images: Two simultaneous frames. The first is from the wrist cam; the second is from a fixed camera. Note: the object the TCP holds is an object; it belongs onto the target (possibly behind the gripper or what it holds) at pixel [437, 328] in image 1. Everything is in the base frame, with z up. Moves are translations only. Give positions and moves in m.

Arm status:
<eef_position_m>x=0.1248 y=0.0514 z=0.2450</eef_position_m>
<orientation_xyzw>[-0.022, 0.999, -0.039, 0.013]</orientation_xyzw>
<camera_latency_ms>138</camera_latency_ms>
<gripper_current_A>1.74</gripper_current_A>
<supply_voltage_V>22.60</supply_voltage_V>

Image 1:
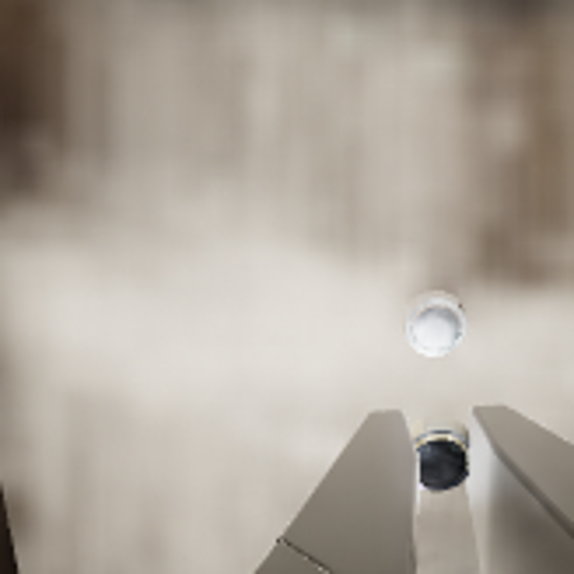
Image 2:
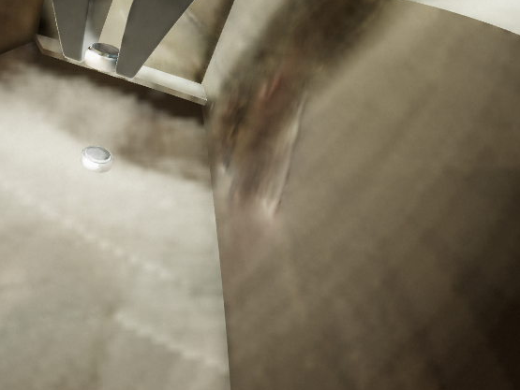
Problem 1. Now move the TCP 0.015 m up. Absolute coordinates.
x=0.1248 y=0.0514 z=0.2600
